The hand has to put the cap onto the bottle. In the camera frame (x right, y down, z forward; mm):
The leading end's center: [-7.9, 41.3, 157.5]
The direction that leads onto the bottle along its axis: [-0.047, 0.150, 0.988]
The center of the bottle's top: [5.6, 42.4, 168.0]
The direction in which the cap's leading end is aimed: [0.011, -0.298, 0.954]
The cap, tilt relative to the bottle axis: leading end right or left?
right
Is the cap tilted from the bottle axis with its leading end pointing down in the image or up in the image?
up
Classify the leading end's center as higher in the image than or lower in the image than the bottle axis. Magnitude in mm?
0 mm
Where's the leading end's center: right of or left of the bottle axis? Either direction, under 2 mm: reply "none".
left
